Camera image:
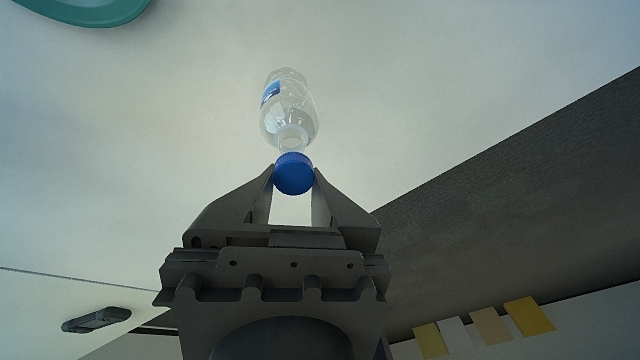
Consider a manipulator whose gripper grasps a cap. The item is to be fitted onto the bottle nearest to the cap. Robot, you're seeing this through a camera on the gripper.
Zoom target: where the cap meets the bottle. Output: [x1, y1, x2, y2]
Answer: [250, 100, 350, 200]
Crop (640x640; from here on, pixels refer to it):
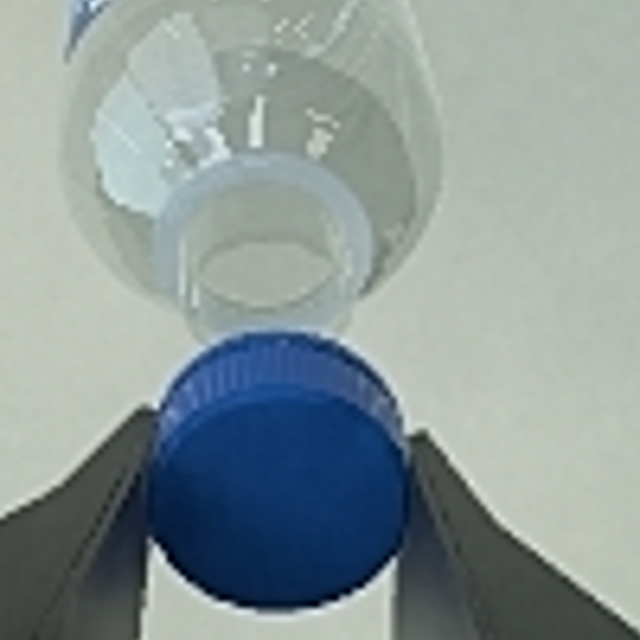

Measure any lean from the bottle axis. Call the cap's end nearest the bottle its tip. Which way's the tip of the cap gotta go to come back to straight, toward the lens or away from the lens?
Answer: Toward

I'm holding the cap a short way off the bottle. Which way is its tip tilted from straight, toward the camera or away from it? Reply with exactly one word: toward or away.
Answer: away
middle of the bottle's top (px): (268, 303)
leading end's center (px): (280, 444)
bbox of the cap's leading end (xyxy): [153, 329, 405, 548]
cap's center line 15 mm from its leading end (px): (281, 509)
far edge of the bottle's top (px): (274, 372)
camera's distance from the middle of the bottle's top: 18.9 cm
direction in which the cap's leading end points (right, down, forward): [-0.11, -0.53, 0.84]
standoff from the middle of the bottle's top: 32.2 mm
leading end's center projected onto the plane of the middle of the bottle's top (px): (267, 290)
